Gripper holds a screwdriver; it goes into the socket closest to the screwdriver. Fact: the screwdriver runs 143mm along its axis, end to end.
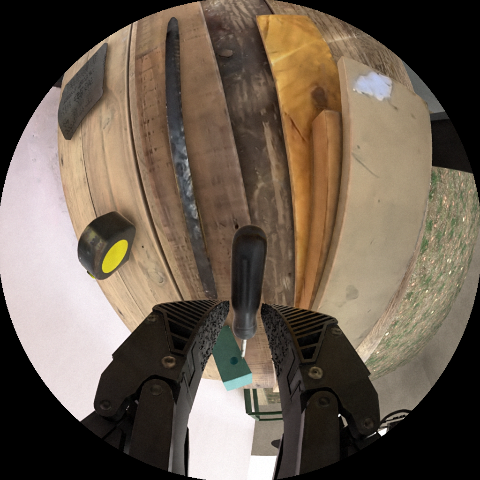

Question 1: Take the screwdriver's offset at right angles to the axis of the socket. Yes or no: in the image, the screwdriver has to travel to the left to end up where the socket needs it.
Yes
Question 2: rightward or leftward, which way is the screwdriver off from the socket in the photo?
rightward
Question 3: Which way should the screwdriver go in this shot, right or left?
It should go left.
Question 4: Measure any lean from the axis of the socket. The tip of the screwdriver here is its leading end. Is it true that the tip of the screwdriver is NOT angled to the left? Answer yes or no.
no
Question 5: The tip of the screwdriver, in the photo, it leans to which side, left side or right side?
left
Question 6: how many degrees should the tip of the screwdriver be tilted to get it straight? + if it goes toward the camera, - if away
+2°
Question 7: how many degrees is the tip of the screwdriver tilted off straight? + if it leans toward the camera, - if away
-2°
